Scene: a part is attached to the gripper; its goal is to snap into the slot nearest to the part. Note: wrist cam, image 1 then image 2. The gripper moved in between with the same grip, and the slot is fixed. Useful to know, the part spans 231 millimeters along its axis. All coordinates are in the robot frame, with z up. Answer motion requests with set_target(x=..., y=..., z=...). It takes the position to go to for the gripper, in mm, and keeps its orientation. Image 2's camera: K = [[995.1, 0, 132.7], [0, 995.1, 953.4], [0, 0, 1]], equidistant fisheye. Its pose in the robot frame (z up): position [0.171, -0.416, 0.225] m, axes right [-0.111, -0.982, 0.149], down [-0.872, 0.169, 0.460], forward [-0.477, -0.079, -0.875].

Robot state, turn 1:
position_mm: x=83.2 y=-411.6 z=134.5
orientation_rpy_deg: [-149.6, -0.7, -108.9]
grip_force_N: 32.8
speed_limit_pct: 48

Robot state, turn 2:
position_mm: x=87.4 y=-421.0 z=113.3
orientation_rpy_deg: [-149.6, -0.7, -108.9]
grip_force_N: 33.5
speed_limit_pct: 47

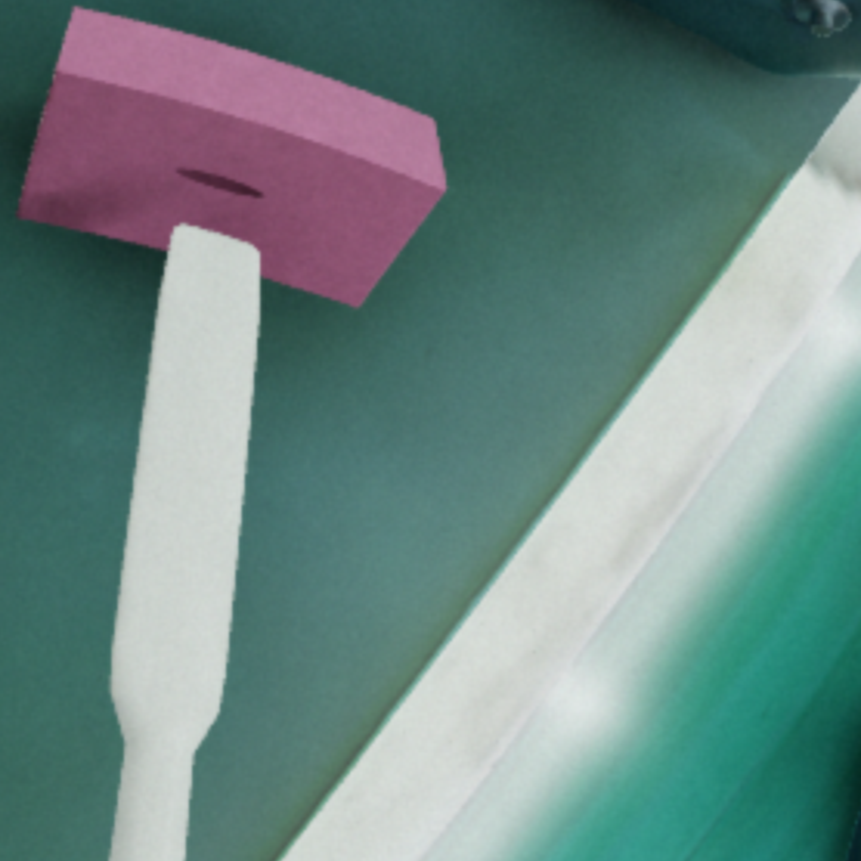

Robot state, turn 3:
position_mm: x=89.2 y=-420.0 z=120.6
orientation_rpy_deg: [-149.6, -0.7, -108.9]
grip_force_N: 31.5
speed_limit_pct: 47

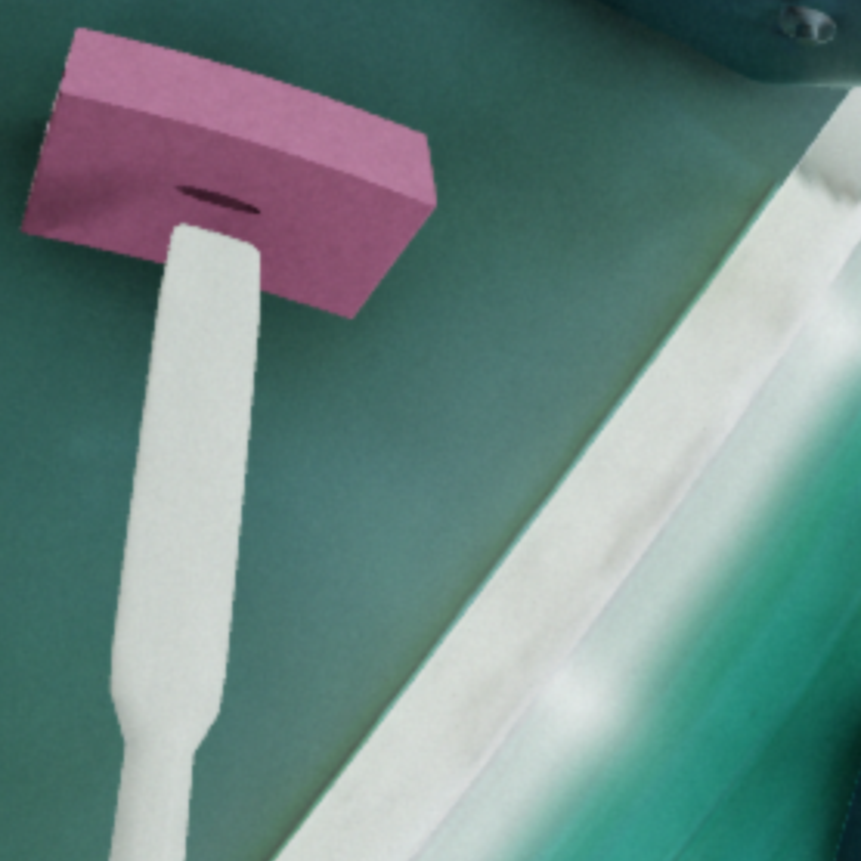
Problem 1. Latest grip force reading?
31.5 N
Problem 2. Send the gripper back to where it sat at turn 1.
set_target(x=83.2, y=-411.6, z=134.5)
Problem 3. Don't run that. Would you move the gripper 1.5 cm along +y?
set_target(x=89.2, y=-405.0, z=120.6)
